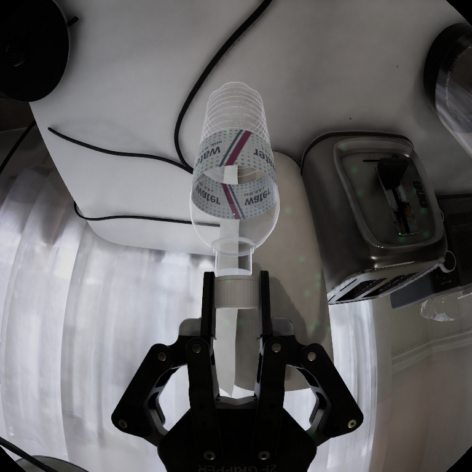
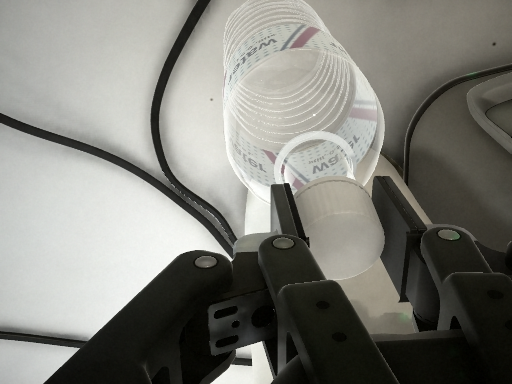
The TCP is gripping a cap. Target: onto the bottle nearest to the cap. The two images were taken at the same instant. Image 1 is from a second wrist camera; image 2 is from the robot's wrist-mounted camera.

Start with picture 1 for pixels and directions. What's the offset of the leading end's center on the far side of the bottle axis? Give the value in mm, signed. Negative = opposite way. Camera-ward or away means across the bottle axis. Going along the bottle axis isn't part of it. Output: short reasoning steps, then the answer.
Picture 1: leading end at [236, 279], bottle at [233, 274]
Picture 2: leading end at [329, 211], bottle at [323, 195]
Let g be the gap along the axis, d the offset away from picture 1's camera, and s the offset to the right in picture 1
s ≈ 2.0 mm
In picture 1 it looks 3.2 mm out along the axis: 0.96 g + 0.29 d = 3.2
In picture 2 it looks 5.6 mm out along the axis: 0.53 g + 0.8 d + 0.28 s = 5.6
Solving: g = 1.8 mm, d = 5.1 mm
Answer: 5.1

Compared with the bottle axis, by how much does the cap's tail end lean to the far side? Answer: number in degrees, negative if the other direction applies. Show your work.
If it were straight, the cap would be seen about 75° from end-on
It's seen about 80° from end-on
Its tail end leans 80 - 75 = 5° to the far side, so its leading end points to the near side
Answer: 5
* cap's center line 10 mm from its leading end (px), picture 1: [236, 295]
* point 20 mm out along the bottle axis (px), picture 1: [232, 307]
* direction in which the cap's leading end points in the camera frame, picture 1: [-0.01, -0.93, 0.37]
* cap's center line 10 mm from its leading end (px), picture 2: [335, 231]
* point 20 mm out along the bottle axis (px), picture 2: [334, 230]
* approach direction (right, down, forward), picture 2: [-0.06, -0.50, 0.86]
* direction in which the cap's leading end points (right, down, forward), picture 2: [-0.07, -0.58, 0.81]
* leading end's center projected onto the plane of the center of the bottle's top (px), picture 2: [328, 208]
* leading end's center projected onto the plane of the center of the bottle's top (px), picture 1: [236, 276]
